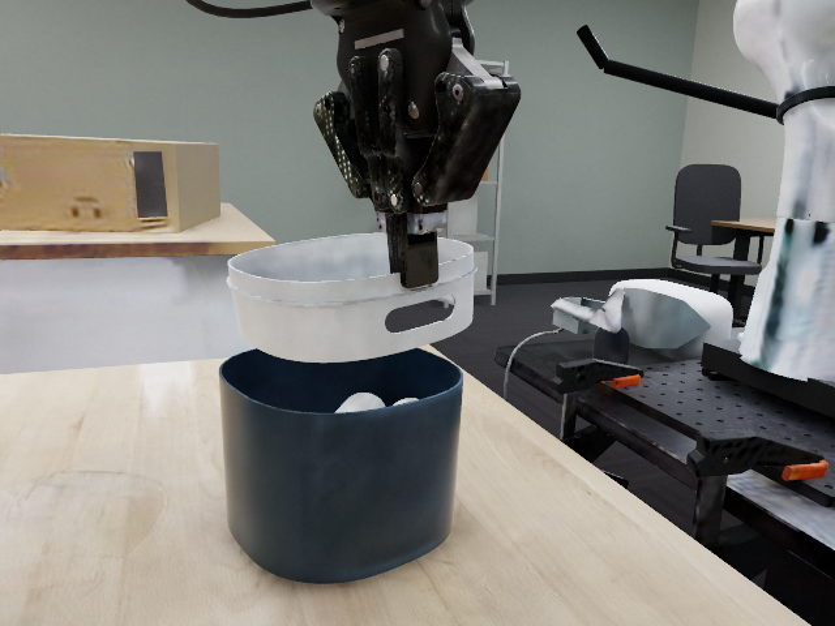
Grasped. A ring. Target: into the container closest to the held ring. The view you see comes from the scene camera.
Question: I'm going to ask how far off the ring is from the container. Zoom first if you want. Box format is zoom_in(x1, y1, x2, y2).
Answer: zoom_in(110, 50, 530, 470)
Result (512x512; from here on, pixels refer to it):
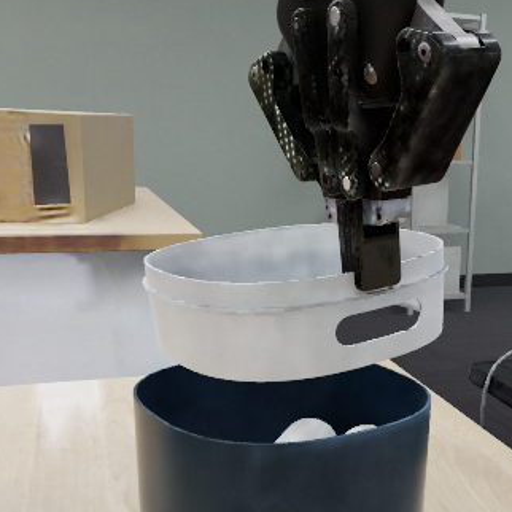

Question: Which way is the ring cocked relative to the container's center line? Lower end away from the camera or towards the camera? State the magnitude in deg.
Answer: 3° away

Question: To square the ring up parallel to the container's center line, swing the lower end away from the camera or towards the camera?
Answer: towards
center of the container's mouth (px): (283, 390)
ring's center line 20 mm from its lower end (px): (297, 291)
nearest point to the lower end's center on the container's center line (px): (283, 334)

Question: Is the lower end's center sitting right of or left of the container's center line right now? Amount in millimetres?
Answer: 8.1 mm right

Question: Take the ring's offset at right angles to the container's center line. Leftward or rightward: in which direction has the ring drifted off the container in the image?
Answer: Rightward

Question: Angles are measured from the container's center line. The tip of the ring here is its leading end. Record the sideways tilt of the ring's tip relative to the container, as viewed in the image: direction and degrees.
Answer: Right, 5°

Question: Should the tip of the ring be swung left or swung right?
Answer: It should be swung left.
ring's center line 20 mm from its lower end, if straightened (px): (300, 291)
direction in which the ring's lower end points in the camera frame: [0.05, 0.96, 0.28]
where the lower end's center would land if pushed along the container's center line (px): (300, 387)
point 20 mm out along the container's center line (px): (283, 350)

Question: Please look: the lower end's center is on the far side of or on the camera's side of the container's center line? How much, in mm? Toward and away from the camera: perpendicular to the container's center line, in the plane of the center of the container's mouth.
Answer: Can't tell exactly from this view: somewhere between 2.0 mm to the camera's side and 9.0 mm to the far side. I'd look again from closer, or from another side.
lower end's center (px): (300, 332)
